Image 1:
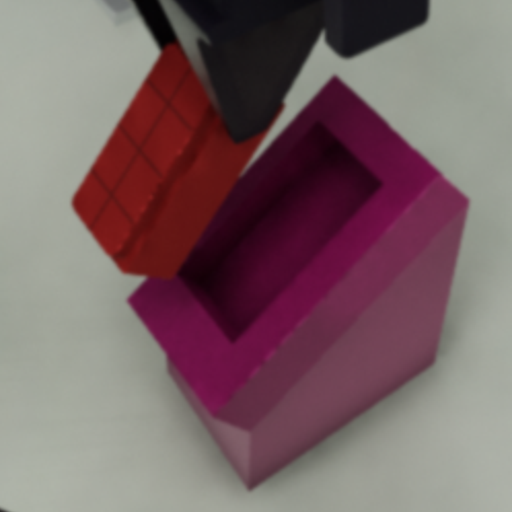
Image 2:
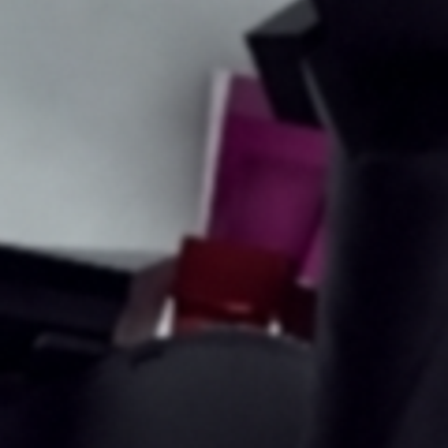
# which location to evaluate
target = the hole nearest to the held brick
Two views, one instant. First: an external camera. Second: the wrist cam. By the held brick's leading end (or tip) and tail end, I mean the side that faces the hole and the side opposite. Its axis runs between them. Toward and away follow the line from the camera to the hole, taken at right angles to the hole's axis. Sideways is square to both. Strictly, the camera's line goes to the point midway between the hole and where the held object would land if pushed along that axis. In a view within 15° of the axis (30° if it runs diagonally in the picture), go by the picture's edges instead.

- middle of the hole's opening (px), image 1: [276, 230]
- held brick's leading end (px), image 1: [199, 162]
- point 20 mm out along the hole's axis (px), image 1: [242, 208]
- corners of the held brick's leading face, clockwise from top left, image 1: [227, 44], [286, 105], [171, 280], [120, 214]
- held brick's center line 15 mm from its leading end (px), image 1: [162, 154]
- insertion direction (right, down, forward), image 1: [0.50, 0.37, 0.78]
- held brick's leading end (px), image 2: [225, 282]
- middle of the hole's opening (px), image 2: [272, 226]
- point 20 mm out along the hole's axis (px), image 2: [268, 267]
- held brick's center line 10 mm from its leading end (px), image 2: [220, 310]
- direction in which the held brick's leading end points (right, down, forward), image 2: [0.13, -0.92, 0.38]
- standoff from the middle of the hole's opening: 31.0 mm
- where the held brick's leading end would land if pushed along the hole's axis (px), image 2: [235, 216]
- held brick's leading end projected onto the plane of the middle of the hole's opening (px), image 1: [253, 198]

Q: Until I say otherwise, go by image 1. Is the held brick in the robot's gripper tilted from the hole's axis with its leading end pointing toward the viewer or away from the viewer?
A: toward

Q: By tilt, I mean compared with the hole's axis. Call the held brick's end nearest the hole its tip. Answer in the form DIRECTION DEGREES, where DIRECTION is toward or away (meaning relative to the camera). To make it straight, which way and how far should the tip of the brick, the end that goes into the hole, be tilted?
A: away 3

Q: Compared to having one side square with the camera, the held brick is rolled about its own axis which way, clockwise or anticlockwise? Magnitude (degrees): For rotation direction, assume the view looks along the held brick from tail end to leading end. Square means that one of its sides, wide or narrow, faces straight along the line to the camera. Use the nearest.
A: 28 degrees clockwise

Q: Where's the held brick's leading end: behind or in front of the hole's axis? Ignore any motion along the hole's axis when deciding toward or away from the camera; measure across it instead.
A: behind

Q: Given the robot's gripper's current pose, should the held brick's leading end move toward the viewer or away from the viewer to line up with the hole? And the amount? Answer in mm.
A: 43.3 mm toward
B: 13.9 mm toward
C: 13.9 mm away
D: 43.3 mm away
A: B

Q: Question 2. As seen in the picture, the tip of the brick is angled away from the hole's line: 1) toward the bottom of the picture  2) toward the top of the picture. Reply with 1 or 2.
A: 2

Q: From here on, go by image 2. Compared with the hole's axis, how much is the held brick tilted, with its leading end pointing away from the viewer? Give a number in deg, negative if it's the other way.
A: -15

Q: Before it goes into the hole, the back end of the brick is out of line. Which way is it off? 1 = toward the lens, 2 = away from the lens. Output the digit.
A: 2

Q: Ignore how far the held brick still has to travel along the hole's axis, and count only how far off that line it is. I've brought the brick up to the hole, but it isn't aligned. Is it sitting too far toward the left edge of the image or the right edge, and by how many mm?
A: The left edge, 14.4 mm

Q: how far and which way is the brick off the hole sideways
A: 14.4 mm left
